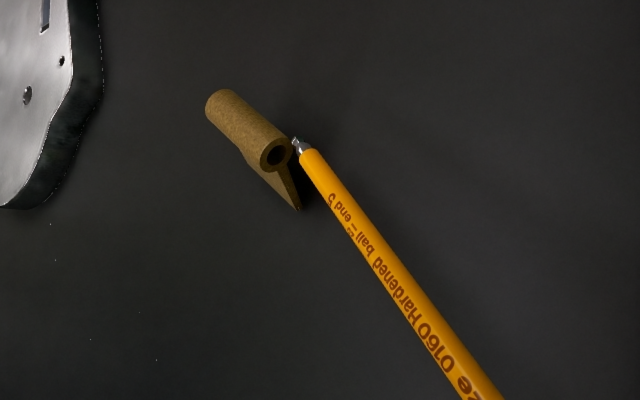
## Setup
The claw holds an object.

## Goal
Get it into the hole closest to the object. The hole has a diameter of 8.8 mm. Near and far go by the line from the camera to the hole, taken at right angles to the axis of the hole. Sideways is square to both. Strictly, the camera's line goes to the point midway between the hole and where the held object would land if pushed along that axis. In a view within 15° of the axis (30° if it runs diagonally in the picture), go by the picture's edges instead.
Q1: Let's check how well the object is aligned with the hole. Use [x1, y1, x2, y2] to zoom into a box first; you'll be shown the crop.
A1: [260, 70, 370, 180]
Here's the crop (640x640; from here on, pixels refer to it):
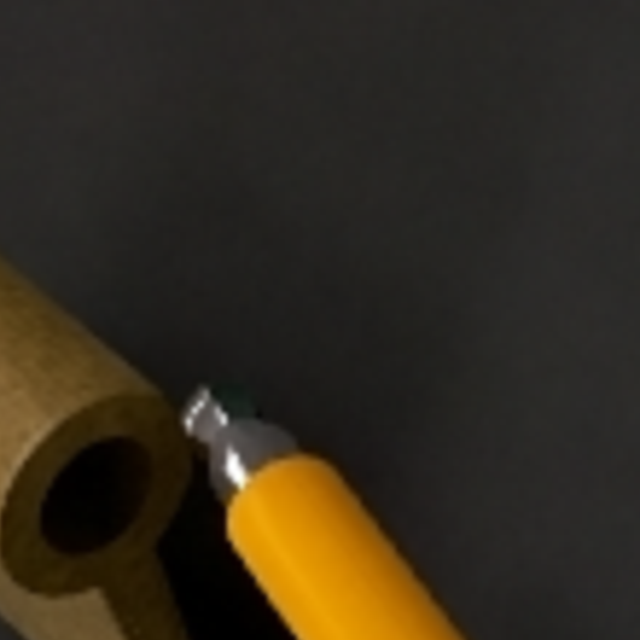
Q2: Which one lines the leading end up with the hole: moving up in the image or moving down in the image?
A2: down
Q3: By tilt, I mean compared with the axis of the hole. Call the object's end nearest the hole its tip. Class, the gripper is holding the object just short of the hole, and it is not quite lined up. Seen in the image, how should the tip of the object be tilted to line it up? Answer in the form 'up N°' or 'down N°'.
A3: down 10°
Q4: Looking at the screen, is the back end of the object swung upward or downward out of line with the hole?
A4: downward
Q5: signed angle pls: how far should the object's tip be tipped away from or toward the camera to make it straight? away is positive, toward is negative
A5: -10°
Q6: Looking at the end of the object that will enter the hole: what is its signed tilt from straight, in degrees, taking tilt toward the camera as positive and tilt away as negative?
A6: -10°
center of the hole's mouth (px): [96, 496]
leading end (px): [210, 405]
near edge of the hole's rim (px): [61, 468]
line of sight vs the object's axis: 41°
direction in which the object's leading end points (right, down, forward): [-0.42, -0.61, 0.67]
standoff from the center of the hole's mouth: 3.0 mm
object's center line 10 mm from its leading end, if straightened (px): [308, 488]
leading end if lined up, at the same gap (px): [124, 521]
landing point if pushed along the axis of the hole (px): [182, 382]
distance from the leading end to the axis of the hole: 9.1 mm
